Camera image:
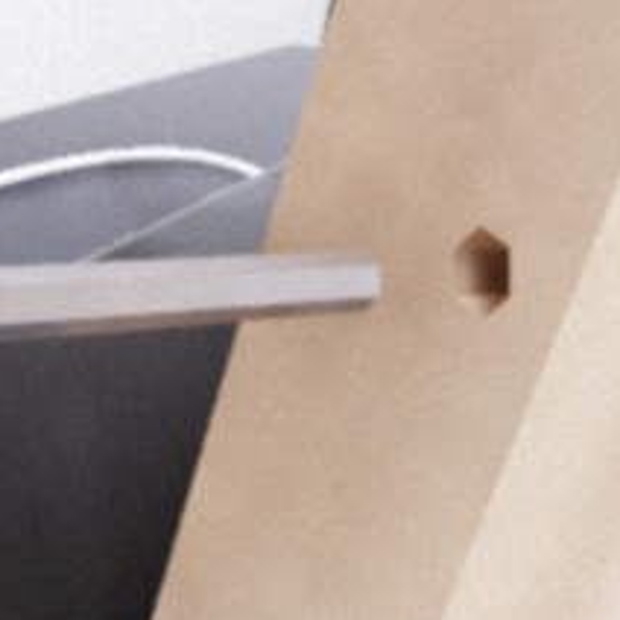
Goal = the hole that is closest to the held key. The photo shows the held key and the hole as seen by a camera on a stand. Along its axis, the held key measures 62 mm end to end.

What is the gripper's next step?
Tilt the held key's rear end 5.6° closer to the camera, pivoting on its leading end. Move the held key 3.7 mm farther from the camera. Then slide it straight in.
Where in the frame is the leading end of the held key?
x=364, y=280
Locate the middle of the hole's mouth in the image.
x=481, y=273
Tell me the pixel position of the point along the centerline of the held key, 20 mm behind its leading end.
x=93, y=297
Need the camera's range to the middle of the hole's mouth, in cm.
10.6 cm
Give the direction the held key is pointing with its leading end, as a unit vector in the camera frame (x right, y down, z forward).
[0.75, -0.05, 0.66]
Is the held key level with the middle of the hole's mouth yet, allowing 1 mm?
No
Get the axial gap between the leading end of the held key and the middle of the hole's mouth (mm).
15.4 mm
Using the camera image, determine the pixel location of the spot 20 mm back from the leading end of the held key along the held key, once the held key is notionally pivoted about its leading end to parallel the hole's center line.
x=107, y=295
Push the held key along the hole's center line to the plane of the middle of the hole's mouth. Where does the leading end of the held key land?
x=513, y=272
